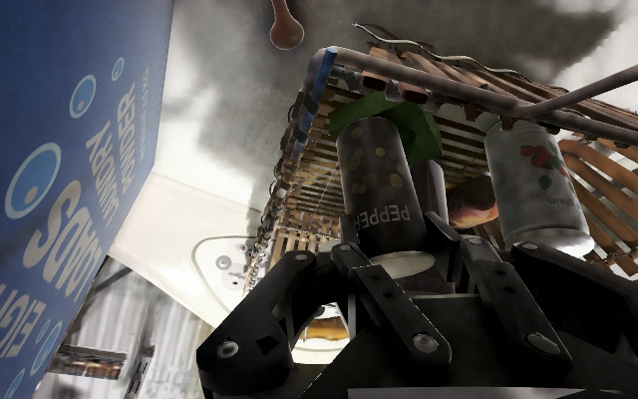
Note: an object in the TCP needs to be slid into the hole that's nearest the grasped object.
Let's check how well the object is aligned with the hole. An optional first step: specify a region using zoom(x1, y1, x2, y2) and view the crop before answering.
zoom(260, 30, 520, 290)
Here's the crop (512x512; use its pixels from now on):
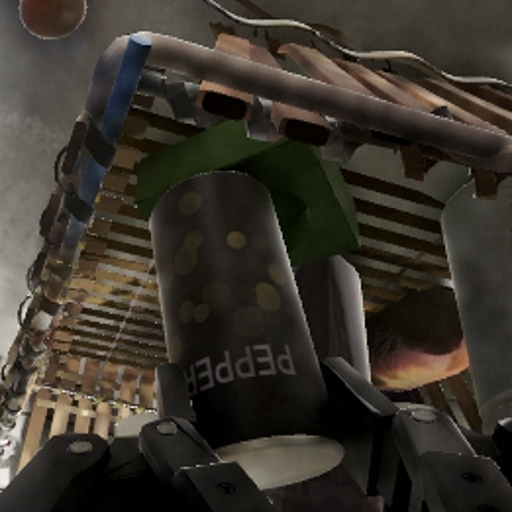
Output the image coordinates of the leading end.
(208, 211)
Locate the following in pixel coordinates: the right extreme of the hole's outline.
(311, 225)
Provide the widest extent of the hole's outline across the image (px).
119
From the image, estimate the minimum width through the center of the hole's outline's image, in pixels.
78
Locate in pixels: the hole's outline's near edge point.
(254, 183)
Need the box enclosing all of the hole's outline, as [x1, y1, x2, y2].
[193, 183, 311, 262]
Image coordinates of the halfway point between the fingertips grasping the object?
(245, 387)
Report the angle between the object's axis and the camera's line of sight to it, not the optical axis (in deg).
50
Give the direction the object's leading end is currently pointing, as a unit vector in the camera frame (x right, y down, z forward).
[-0.09, -0.86, 0.50]
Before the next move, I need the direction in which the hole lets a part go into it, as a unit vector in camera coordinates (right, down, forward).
[0.12, -0.84, 0.52]
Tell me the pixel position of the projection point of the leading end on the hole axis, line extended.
(251, 245)
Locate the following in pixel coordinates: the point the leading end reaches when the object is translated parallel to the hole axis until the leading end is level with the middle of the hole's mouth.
(209, 192)
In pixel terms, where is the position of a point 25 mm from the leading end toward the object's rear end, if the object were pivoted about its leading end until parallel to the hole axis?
(205, 269)
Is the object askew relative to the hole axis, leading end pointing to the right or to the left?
left
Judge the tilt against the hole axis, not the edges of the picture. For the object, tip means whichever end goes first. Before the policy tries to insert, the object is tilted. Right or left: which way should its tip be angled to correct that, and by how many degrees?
Right, 12 degrees
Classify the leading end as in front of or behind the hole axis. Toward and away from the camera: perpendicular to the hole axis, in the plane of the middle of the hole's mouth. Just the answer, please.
in front
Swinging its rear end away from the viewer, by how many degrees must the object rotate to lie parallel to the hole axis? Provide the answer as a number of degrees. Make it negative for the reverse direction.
-3
